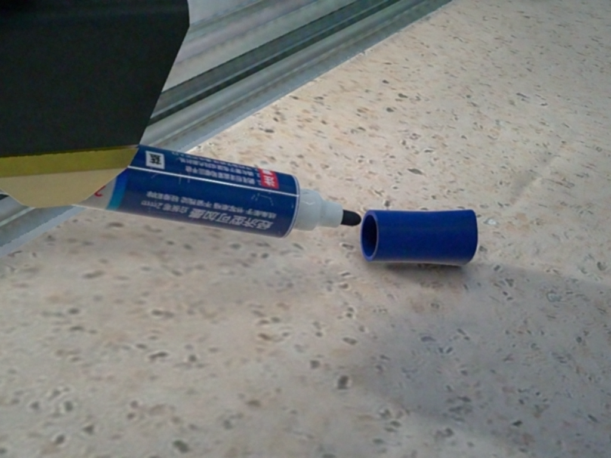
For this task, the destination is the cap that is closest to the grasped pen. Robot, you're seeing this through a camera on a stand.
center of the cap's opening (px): [369, 235]
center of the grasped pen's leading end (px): [361, 220]
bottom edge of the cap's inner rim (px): [368, 256]
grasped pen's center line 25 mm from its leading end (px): [283, 206]
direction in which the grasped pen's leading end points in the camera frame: [0.91, 0.16, 0.39]
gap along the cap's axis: 3.6 mm
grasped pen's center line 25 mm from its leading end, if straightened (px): [279, 218]
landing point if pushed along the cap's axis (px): [372, 220]
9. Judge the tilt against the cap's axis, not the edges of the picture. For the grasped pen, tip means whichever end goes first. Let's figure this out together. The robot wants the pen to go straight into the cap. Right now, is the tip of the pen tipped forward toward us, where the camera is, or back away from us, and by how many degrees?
Back away from us, 6 degrees.
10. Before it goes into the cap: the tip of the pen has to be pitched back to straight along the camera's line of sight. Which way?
Toward the lens
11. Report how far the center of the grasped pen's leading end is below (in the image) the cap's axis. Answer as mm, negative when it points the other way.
-4.4
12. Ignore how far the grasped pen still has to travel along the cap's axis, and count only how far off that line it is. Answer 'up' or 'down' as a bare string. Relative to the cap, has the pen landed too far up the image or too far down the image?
up
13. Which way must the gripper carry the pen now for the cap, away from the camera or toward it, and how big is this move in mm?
Away from the camera, 2.5 mm.
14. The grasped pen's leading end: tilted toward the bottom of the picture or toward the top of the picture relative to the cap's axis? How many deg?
down, 8°
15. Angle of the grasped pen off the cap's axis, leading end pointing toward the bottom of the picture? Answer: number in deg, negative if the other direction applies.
+8
